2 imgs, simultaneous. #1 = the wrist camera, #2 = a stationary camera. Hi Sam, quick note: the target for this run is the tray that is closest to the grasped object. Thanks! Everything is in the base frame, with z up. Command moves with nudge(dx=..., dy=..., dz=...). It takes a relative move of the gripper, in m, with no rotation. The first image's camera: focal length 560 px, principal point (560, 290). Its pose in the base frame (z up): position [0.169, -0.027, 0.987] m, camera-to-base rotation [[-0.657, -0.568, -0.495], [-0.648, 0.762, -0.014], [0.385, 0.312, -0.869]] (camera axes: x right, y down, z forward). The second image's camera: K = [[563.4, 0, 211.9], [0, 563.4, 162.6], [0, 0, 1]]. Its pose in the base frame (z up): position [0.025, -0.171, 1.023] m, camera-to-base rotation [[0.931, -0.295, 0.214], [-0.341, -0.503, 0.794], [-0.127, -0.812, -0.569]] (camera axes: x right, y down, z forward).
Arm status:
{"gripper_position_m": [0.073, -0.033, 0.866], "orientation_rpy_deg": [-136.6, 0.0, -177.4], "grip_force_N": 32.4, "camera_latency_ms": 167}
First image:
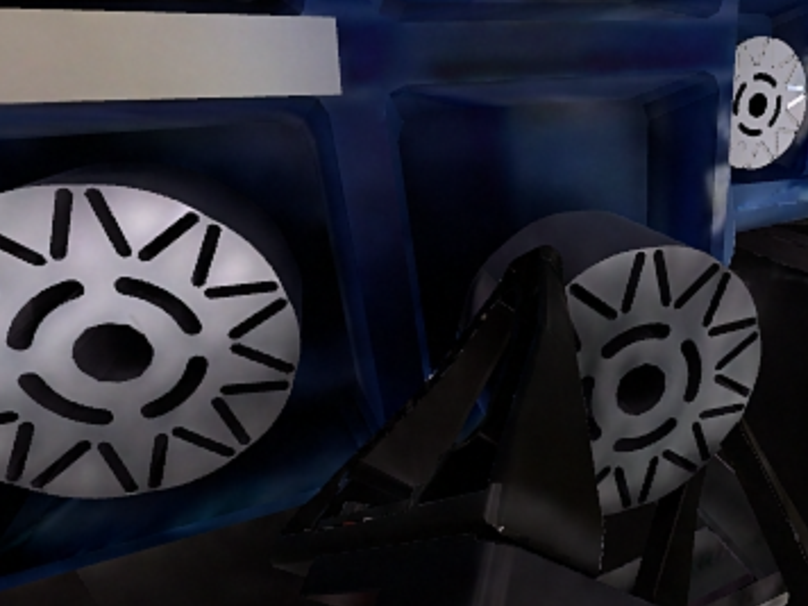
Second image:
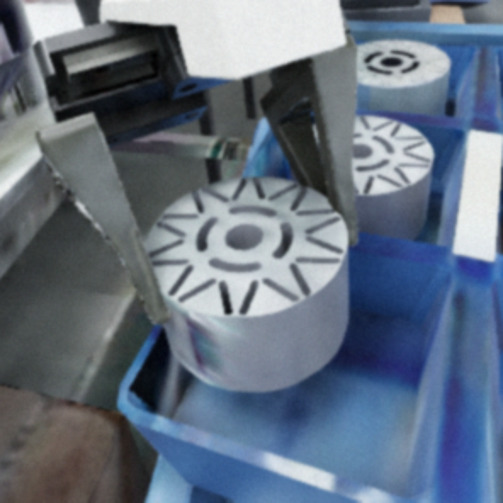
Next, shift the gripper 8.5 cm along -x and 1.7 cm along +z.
nudge(dx=-0.085, dy=0.000, dz=0.017)

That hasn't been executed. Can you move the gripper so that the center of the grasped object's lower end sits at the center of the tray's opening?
nudge(dx=0.012, dy=-0.015, dz=-0.003)
